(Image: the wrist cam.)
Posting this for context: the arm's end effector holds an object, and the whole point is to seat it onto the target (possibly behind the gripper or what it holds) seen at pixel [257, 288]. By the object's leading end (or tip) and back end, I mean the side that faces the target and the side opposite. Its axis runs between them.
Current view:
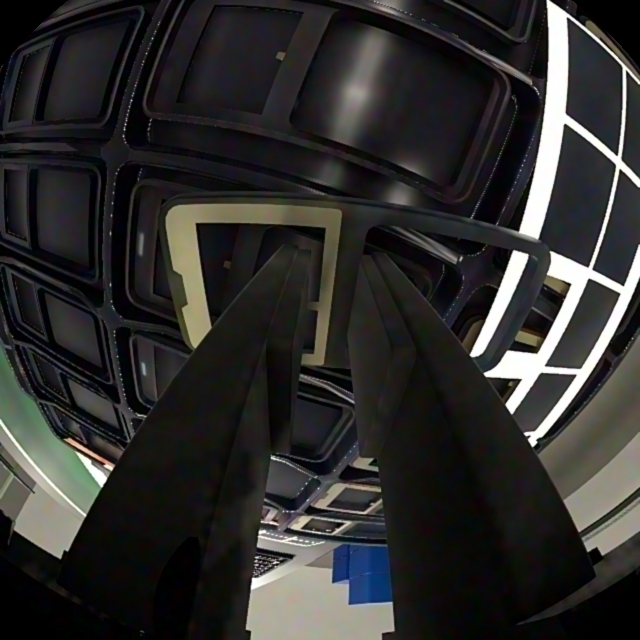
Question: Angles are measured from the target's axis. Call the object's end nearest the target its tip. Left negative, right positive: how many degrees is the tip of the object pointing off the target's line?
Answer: -3.6°

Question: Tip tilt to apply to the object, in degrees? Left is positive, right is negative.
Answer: -3.6°

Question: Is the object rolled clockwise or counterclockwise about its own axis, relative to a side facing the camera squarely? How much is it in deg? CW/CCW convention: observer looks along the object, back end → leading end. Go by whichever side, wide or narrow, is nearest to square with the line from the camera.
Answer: clockwise, 18.2 degrees

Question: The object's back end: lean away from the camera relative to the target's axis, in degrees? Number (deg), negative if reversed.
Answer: 6.4

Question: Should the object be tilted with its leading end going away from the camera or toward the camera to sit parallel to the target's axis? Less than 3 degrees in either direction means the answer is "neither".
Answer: away

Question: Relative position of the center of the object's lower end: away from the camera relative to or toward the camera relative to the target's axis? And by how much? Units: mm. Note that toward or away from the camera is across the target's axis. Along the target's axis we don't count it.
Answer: toward, 12.6 mm

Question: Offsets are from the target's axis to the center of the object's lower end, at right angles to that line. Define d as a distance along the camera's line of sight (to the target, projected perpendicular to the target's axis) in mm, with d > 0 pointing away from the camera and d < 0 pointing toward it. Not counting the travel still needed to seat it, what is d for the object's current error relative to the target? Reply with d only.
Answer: -12.6

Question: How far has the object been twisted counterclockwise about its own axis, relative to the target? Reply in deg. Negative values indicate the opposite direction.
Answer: 14.6
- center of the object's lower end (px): [363, 291]
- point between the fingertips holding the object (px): [330, 292]
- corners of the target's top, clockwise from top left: [132, 175], [443, 277], [375, 389], [124, 302]
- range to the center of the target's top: 8.9 cm
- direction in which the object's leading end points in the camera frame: [0.03, -0.61, 0.79]
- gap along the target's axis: 10.9 mm
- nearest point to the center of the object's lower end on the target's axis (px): [247, 303]
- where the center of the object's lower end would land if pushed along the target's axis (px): [360, 276]
